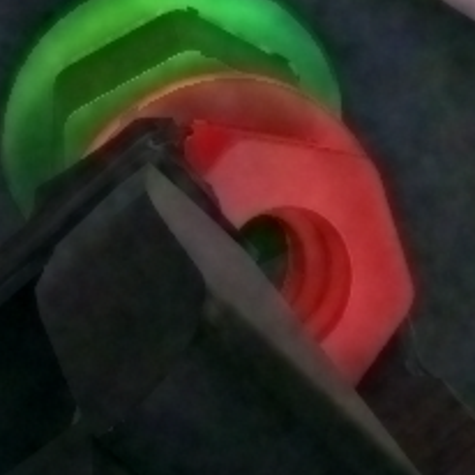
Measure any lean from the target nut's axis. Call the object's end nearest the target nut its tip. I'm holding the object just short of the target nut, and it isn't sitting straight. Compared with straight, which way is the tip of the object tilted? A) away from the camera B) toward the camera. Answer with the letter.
A
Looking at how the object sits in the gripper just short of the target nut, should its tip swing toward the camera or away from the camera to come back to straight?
Its tip should swing 12° toward the camera.
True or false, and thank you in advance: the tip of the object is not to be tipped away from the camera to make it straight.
True
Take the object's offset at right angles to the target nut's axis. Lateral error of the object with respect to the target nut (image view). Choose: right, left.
Right
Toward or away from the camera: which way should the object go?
Toward the camera
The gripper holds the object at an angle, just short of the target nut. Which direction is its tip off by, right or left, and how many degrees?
Left, 22 degrees
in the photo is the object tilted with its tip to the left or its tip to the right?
left
